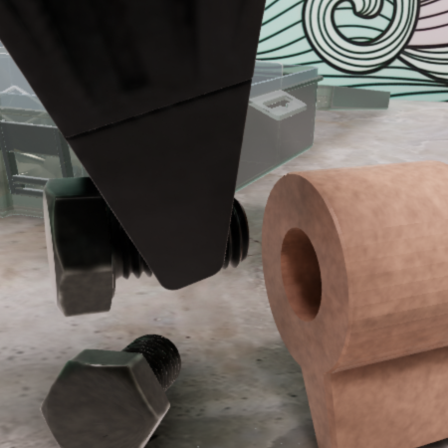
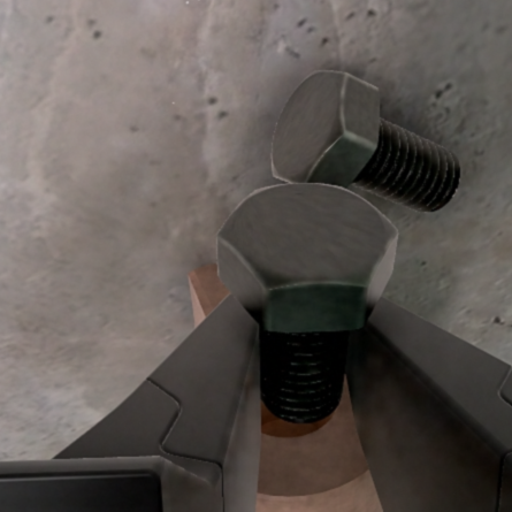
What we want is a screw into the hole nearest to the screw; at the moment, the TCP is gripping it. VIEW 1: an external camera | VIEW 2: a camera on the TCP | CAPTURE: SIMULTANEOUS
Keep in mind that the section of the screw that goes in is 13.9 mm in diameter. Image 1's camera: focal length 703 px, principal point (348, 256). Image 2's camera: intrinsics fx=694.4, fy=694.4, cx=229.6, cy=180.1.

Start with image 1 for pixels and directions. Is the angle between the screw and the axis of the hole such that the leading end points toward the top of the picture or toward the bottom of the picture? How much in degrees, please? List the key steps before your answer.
Leading end at (239, 231)
30 mm back along its center line: (73, 246)
If it were straight, that would be at (75, 251)
The difference has a component of 6.0 px toward the top of the picture
At about 5.77 px/mm, that's 6.0 / 5.77 = 1.0 mm
Its back end leans asin(1.0 / 30) = 2° that way, so its leading end points toward the bottom of the picture
Answer: 2 deg down
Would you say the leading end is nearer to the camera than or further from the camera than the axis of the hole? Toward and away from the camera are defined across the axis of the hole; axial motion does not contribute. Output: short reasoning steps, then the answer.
Image 1: leading end at (239, 231), hole at (300, 274)
Image 2: leading end at (300, 391), hole at (285, 391)
Let g be the gap along the axis, d the offset away from image 1's camera, and s the offset downward in image 1
s ≈ -10.1 mm
In image 1 it looks 10.2 mm out along the axis: 0.92 g + 0.4 d + 0.02 s = 10.2
In image 2 it looks 2.3 mm across the axis (right is positive): 0.91 d - 0.42 s = 2.3
Solving: g = 12.2 mm, d = -2.1 mm
Answer: nearer
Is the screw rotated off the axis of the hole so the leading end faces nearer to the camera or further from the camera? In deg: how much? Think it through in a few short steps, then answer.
Leading end at (239, 231)
30 mm back along its center line: (73, 246)
If it were straight, that would be at (75, 251)
The difference has a component of 1.0 px further from the camera
At about 0.78 px/mm, that's 1.0 / 0.78 = 1.3 mm
Its back end leans asin(1.3 / 30) = 2° that way, so its leading end points nearer to the camera
Answer: 2 deg nearer
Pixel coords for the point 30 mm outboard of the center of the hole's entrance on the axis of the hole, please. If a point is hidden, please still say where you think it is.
(152, 298)
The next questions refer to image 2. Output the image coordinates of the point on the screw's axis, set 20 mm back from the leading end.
(305, 301)
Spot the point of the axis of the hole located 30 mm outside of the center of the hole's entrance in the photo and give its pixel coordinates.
(280, 266)
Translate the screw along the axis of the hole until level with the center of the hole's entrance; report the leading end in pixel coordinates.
(301, 439)
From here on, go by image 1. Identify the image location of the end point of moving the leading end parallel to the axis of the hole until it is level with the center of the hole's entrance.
(297, 224)
